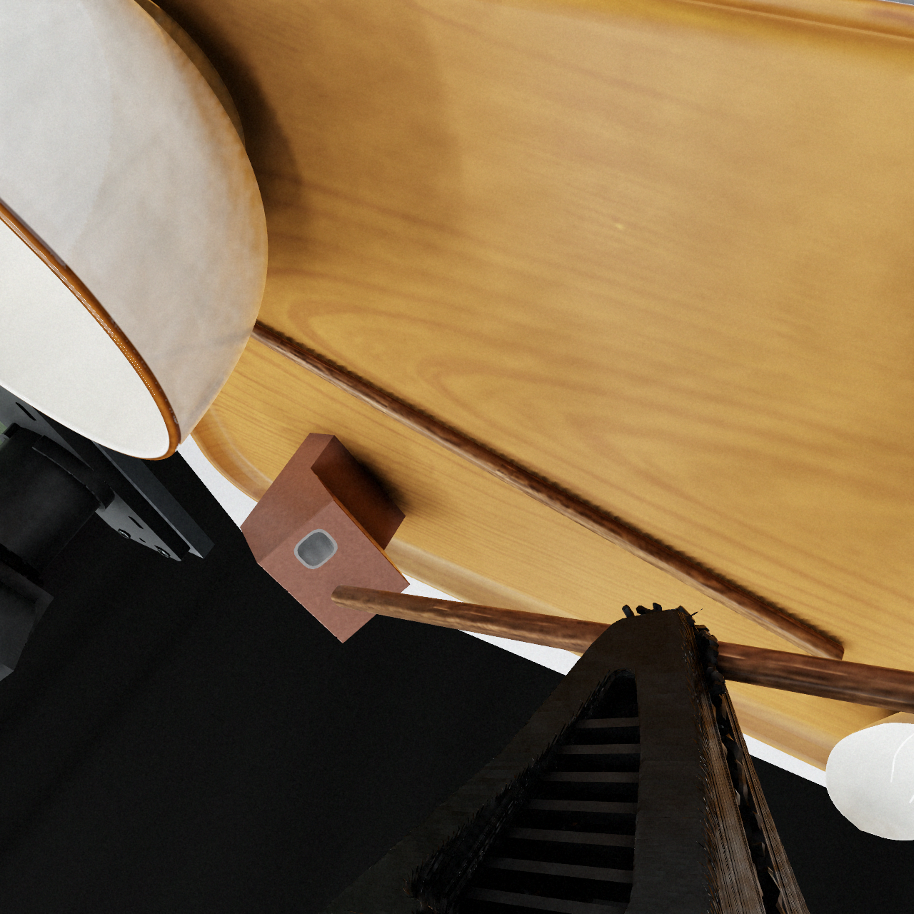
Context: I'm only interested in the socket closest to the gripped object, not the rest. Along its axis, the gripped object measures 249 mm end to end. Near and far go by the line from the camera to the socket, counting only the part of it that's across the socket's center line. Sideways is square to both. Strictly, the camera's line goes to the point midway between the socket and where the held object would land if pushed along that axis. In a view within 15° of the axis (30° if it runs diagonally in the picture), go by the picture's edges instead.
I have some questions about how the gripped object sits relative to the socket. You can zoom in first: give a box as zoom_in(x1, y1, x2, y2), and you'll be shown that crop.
zoom_in(170, 490, 400, 720)
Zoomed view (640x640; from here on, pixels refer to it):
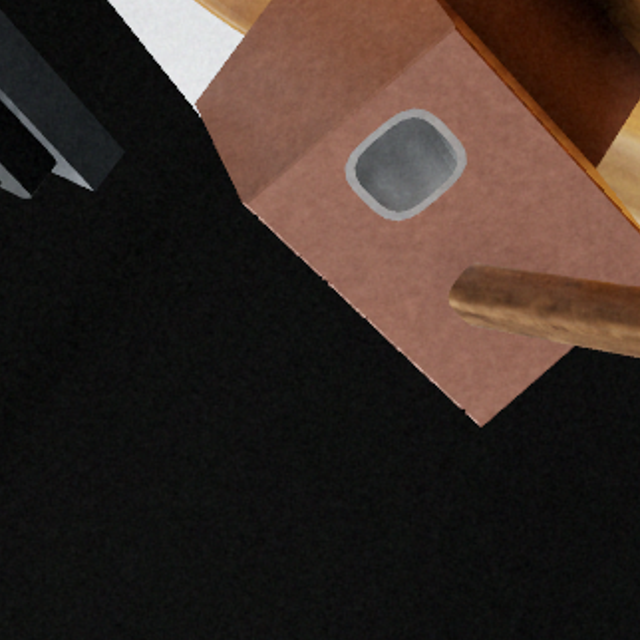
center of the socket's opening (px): (406, 165)
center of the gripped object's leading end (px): (472, 294)
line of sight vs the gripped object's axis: 28°
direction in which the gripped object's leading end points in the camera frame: [-0.59, 0.06, 0.80]
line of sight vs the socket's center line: 33°
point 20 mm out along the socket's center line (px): (457, 246)
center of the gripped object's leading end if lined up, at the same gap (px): (489, 297)
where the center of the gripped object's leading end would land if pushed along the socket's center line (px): (390, 161)
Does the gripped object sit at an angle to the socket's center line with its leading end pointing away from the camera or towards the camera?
away
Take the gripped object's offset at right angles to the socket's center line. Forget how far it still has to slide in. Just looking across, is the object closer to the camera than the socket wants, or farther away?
closer
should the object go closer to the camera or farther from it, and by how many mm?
farther from the camera, 1.7 mm
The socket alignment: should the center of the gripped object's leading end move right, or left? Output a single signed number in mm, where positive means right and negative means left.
+1.4
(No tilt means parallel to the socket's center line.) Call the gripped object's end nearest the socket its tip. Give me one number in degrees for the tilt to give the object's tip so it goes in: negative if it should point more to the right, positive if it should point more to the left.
-21°
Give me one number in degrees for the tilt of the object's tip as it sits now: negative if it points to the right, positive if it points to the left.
+21°
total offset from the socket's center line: 2.2 mm
